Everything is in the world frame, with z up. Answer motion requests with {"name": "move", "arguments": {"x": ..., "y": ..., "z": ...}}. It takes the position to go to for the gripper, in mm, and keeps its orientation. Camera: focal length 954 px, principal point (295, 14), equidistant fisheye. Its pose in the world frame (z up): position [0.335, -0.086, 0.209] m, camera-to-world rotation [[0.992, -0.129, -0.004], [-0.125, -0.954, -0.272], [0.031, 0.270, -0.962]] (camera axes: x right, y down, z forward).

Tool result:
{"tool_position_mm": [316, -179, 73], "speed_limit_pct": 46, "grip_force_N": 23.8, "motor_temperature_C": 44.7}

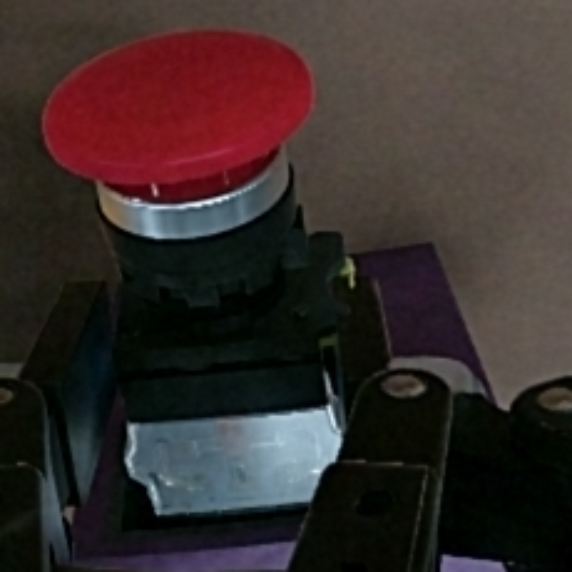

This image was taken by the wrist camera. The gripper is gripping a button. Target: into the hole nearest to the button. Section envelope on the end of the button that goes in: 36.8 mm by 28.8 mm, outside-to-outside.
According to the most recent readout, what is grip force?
23.8 N

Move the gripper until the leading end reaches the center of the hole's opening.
{"name": "move", "arguments": {"x": 312, "y": -181, "z": 73}}

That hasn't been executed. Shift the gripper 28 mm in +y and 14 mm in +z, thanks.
{"name": "move", "arguments": {"x": 316, "y": -151, "z": 87}}
